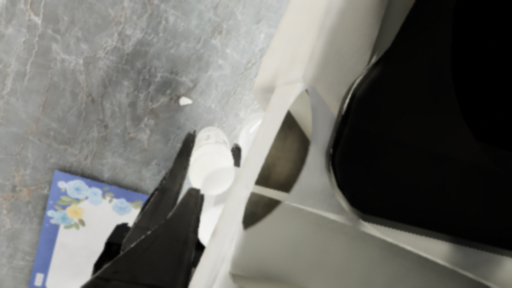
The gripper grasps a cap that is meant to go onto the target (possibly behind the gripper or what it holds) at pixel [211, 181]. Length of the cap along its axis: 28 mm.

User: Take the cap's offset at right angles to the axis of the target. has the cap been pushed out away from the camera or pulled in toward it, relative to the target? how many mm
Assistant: pulled in toward the camera, 2.1 mm
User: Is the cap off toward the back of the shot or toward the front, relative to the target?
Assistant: Toward the front
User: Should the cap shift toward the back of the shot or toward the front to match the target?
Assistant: Toward the back
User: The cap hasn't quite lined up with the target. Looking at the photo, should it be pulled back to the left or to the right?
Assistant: It should be pulled back to the left.
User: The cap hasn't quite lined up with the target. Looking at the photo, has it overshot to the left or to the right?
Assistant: It has overshot to the right.
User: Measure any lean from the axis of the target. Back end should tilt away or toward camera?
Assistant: toward
